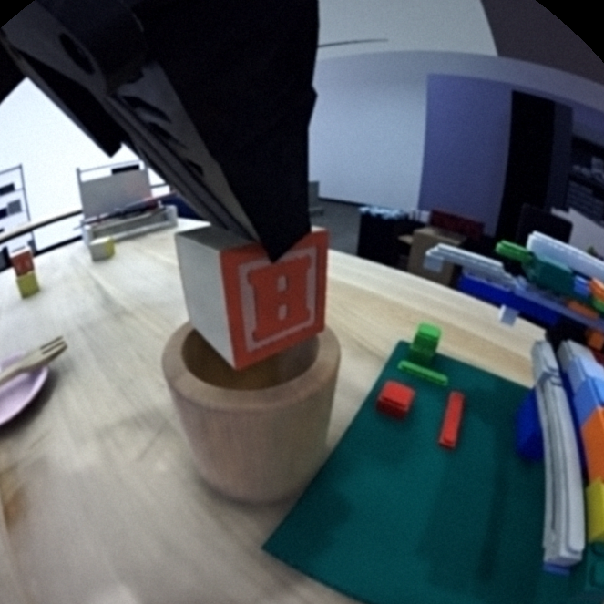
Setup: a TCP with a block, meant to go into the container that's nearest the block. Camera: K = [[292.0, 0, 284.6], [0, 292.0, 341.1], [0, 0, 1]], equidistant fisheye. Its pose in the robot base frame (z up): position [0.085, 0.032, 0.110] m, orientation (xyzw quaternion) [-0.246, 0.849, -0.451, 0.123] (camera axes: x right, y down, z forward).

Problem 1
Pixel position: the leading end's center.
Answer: (253, 326)
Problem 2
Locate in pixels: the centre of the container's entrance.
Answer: (250, 341)
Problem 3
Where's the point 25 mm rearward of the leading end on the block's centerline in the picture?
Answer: (246, 243)
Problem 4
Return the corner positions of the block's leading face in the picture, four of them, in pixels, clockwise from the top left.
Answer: (189, 323), (265, 296), (324, 330), (236, 371)
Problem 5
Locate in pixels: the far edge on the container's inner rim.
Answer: (248, 309)
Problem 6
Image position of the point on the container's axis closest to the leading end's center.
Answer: (248, 319)
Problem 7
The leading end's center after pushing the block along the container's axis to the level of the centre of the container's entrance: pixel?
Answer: (254, 348)
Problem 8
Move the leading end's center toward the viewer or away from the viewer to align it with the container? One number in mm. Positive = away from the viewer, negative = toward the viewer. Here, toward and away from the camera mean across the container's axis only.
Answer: 4.0
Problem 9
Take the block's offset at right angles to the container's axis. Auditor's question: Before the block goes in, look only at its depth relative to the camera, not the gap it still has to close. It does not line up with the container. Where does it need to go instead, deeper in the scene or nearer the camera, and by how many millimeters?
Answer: Deeper in the scene, 4.0 mm
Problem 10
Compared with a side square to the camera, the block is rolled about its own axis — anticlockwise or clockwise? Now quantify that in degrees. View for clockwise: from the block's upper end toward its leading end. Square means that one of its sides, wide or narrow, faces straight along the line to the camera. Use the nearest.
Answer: anticlockwise, 30°
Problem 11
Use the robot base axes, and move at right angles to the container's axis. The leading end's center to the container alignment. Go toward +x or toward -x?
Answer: +x
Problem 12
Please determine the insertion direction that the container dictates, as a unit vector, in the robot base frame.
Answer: [0.00, 0.00, -1.00]
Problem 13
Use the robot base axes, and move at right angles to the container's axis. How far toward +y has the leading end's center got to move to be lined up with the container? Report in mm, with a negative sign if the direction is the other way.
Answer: -2.3
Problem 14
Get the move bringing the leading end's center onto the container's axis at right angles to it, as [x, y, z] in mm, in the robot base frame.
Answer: [3.5, -2.3, 0.0]
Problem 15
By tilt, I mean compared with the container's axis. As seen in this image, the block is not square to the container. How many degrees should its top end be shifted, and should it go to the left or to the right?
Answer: 2 degrees, to the right
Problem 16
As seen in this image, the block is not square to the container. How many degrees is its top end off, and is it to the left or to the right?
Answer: 2 degrees, to the left
